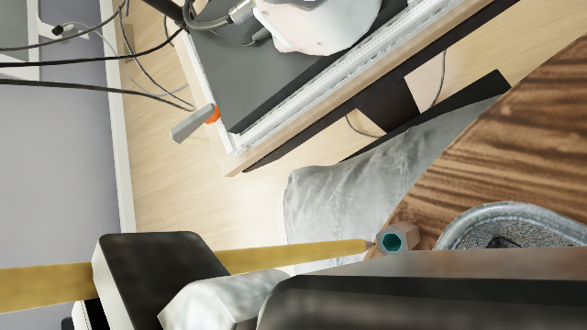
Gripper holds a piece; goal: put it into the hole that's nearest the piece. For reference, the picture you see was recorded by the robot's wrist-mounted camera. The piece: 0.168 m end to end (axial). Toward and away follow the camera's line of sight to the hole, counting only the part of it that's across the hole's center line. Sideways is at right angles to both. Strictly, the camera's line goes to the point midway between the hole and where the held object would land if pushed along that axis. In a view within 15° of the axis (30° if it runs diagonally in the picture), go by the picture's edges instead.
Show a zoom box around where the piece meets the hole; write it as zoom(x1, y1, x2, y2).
zoom(320, 190, 420, 290)
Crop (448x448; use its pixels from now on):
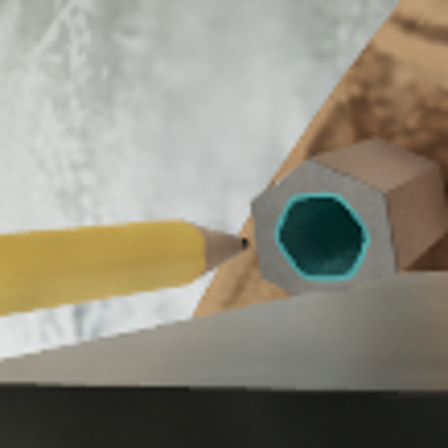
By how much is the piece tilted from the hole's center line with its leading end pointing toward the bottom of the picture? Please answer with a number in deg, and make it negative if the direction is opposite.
7
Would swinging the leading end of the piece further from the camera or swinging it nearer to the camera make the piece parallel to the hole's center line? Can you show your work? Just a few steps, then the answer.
If it were straight, the piece would be seen about 17° from end-on
It's seen about 25° from end-on
Its back end leans 25 - 17 = 8° further from the camera, so its leading end points nearer to the camera
So: Further
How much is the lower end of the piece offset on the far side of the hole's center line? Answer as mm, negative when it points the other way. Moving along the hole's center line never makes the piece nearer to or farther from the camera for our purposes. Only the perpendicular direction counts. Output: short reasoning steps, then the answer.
Leading end at (245, 243), hole at (321, 236)
Gap along the axis ≈ 1.1 mm
Pushed straight in, it lands at (248, 242)
Its miss has a component of 66.3 px further from the camera
Scale that way ≈ 8.4 px/mm
Offset = 66.3 / 8.4 = 7.9 mm
So: 7.9
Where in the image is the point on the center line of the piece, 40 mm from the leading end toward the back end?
(63, 266)
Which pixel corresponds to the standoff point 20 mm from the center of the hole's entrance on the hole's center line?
(279, 259)
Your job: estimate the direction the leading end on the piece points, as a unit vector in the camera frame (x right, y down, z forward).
[0.64, 0.15, 0.76]
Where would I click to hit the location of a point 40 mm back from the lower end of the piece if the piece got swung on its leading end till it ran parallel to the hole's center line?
(130, 297)
